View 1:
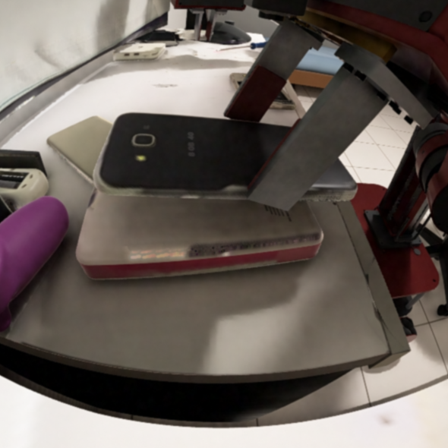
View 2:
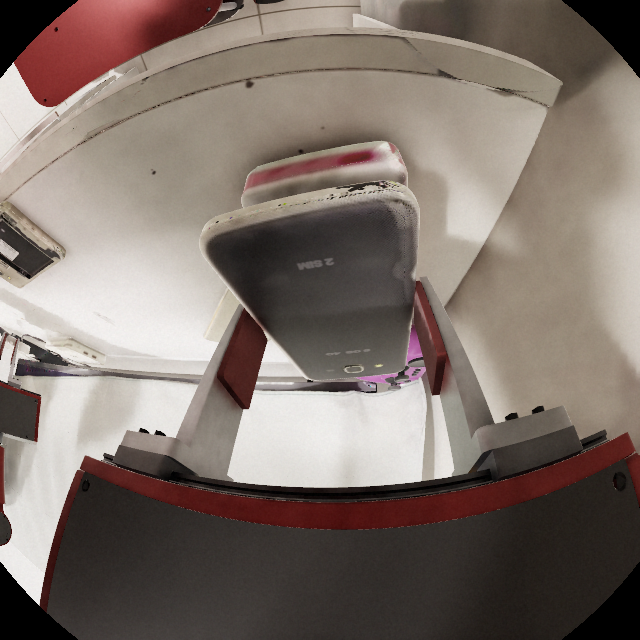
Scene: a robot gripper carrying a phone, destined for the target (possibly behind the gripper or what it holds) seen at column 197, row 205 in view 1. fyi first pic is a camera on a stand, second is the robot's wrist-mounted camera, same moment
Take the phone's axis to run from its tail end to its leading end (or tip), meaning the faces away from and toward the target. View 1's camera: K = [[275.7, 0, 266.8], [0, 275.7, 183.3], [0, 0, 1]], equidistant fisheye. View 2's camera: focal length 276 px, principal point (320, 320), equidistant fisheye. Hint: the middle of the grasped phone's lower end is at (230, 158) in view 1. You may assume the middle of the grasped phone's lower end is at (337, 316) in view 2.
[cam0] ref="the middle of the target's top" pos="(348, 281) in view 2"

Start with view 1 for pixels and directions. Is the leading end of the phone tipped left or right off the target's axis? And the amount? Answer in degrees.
6.2° left
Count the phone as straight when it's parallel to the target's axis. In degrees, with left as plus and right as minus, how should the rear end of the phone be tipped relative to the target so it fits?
+6.2°
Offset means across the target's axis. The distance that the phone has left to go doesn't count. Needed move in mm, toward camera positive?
6.5 mm
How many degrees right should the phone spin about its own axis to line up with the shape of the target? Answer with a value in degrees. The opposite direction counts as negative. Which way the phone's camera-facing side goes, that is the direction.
1.0
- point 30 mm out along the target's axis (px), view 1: (196, 166)
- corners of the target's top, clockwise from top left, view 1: (96, 179), (288, 169), (323, 232), (76, 253)
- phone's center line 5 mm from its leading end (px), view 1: (231, 151)
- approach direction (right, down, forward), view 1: [-0.15, 0.78, 0.61]
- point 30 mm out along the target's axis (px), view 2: (351, 327)
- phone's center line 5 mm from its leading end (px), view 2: (337, 325)
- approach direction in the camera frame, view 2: [0.00, -0.91, 0.41]
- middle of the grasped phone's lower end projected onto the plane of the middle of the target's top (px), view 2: (335, 264)
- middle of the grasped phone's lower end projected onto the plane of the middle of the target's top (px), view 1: (226, 199)
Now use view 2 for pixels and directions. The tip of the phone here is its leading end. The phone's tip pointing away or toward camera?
away
